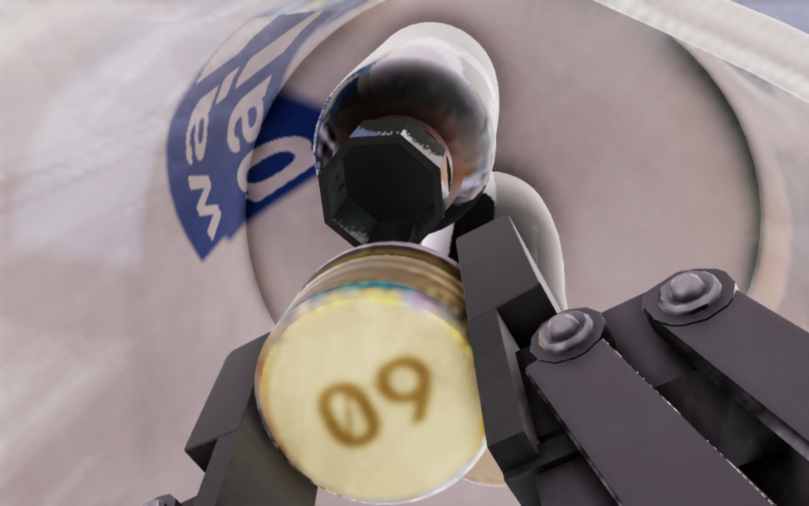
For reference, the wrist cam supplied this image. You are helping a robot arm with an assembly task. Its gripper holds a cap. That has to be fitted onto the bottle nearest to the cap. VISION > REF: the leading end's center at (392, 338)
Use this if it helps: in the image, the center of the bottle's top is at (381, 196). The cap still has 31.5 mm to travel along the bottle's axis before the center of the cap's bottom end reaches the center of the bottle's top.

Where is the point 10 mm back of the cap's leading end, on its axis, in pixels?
(383, 371)
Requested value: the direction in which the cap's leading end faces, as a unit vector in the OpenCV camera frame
[0.09, -0.28, 0.95]
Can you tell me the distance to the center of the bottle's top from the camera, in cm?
11.6 cm
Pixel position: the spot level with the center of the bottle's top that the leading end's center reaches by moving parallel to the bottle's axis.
(418, 247)
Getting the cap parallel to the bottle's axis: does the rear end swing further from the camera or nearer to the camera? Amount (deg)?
7° further
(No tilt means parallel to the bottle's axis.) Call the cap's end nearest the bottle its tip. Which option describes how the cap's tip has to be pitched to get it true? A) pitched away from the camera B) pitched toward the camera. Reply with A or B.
B
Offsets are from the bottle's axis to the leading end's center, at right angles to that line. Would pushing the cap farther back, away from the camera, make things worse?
Yes
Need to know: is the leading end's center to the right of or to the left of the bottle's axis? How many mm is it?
9 mm right
